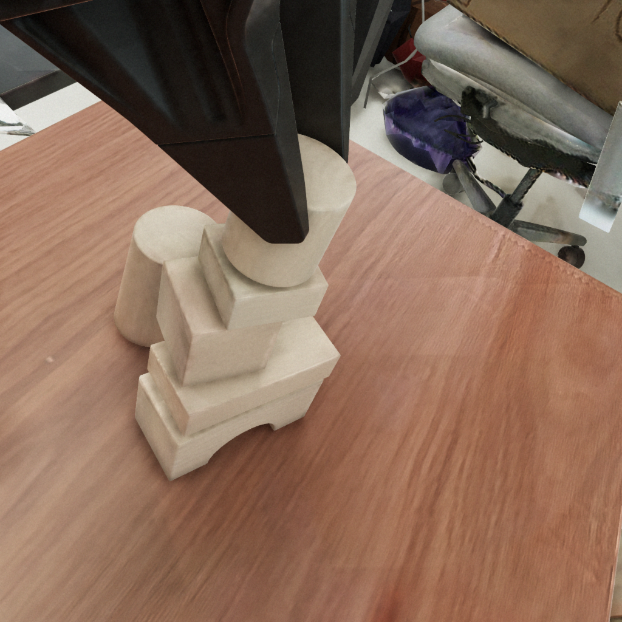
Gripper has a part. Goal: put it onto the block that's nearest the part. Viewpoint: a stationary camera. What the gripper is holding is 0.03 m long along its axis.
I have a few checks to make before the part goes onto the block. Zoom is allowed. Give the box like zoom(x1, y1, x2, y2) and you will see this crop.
zoom(150, 160, 390, 400)
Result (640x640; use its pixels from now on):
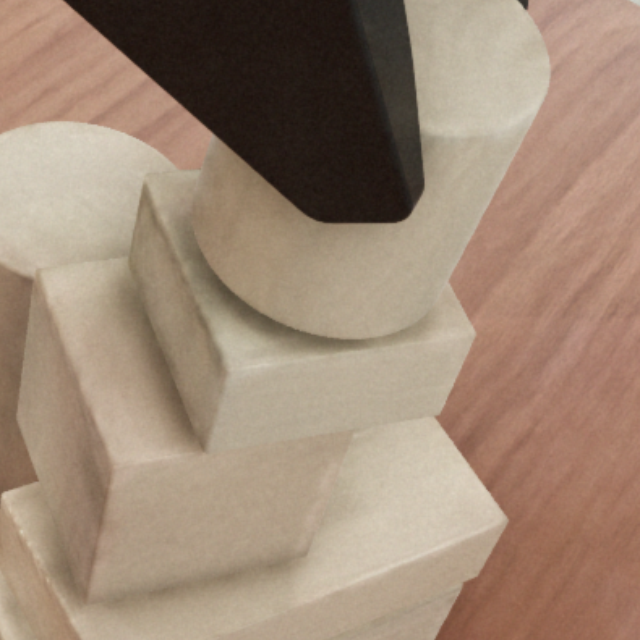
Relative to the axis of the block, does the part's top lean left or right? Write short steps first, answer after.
Leading end at (321, 236)
30 mm back along its center line: (411, 28)
If it were straight, that would be at (391, 16)
The difference has a component of 22.9 px right
At about 10.58 px/mm, that's 22.9 / 10.58 = 2.2 mm
Its top leans asin(2.2 / 30) = 4° that way, so its leading end points left
Final answer: right
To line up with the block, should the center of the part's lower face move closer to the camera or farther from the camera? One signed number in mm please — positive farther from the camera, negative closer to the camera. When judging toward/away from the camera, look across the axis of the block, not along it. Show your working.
Leading end at (321, 236), block at (310, 251)
Gap along the axis ≈ 2.4 mm
Pushed straight on, it lands at (316, 251)
Its miss has a component of 1.8 px farther from the camera
Scale that way ≈ 6.27 px/mm
Offset = 1.8 / 6.27 = 0.3 mm
Final answer: -0.3
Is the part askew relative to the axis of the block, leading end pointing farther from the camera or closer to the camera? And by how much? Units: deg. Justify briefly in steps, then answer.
If it were straight, the part would be seen about 47° from end-on
It's seen about 46° from end-on
Its top leans 47 - 46 = 1° closer to the camera, so its leading end points farther from the camera
Final answer: farther, 1°
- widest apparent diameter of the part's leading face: 267 px
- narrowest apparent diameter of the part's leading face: 184 px
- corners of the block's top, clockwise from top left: (142, 170), (381, 151), (480, 334), (226, 370)
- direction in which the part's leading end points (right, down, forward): [-0.34, 0.58, 0.74]
